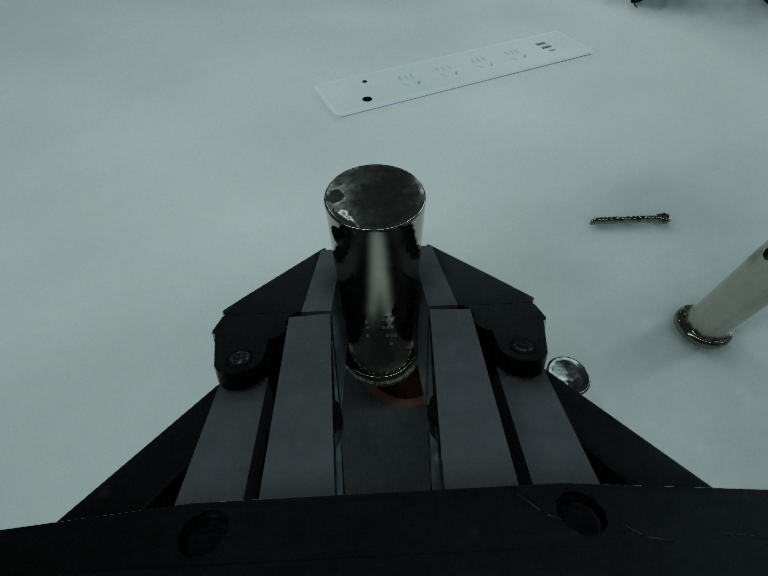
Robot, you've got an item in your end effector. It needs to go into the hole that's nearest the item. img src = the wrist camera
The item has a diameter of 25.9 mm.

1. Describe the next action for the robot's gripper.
Shift the item 8.5 mm right and 3.3 mm to the far side. Then guide it straight in.
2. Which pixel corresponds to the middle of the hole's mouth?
(405, 362)
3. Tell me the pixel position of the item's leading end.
(380, 350)
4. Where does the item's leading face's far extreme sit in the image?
(382, 317)
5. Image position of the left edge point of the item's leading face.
(341, 349)
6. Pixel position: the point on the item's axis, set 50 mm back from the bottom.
(376, 245)
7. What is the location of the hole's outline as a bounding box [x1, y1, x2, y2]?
[367, 330, 442, 398]
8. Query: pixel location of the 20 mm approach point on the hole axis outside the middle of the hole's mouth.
(407, 334)
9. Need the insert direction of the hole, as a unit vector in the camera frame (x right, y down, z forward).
[0.01, 0.60, 0.80]
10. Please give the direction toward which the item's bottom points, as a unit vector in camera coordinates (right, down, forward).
[0.01, 0.60, 0.80]
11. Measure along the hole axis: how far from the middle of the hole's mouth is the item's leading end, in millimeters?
14.7 mm
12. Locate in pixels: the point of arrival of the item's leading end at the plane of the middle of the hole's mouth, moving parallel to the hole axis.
(381, 370)
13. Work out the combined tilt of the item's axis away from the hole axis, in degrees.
0.4°
